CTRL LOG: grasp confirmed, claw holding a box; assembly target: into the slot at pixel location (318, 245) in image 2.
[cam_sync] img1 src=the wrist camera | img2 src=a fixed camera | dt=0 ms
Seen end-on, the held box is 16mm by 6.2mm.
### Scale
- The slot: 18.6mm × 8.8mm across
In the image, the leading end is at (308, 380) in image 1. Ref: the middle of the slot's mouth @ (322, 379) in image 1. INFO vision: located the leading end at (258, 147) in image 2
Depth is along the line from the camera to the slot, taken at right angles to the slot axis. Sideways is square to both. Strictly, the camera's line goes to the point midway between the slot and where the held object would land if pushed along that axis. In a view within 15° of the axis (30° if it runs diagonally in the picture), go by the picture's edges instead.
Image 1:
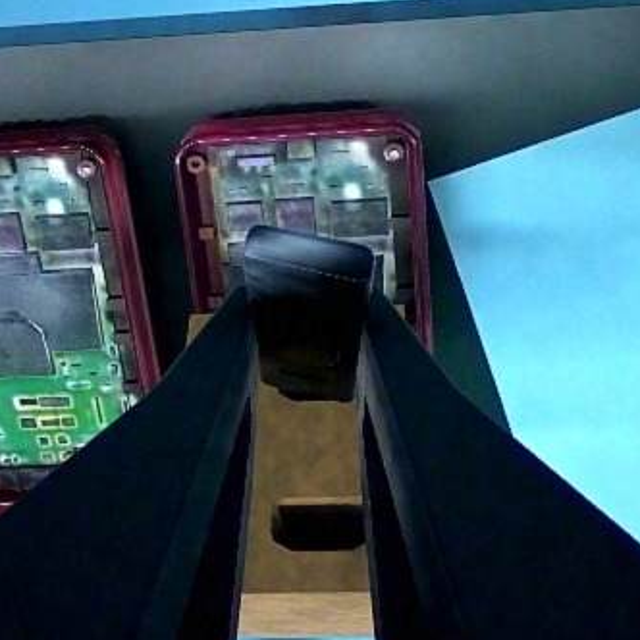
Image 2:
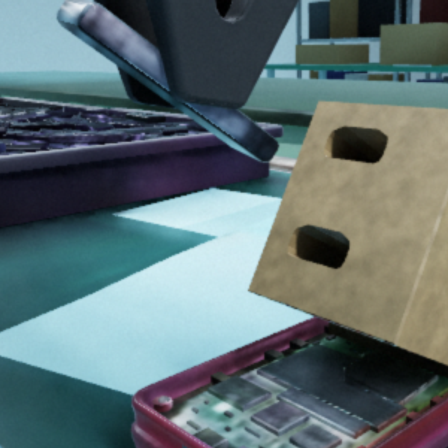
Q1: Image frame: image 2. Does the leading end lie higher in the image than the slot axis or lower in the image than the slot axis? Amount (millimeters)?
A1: 12 mm higher
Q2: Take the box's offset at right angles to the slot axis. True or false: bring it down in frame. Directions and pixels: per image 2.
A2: True
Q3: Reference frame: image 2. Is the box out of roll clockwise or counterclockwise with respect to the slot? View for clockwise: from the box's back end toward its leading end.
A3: clockwise
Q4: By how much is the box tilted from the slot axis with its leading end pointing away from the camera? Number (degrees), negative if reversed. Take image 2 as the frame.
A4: -8
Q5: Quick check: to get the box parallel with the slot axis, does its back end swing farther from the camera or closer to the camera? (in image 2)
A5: closer
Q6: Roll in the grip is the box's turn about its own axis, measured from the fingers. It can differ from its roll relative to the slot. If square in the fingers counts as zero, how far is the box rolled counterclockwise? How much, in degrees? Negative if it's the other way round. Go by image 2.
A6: -13
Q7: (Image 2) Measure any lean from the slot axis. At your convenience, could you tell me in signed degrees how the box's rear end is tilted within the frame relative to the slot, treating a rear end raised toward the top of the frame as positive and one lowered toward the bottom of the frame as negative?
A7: +4°
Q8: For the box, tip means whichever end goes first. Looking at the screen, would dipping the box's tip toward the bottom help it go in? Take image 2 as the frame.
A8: No
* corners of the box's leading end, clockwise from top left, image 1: (266, 354), (359, 375), (353, 408), (257, 386)
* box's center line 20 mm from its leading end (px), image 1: (308, 334)
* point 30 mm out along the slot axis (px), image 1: (304, 304)
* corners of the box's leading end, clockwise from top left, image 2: (247, 128), (284, 144), (270, 167), (234, 149)
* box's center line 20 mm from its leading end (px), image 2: (187, 94)
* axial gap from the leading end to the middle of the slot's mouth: 28 mm
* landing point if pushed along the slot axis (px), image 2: (334, 194)
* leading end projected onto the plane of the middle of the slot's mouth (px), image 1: (326, 445)
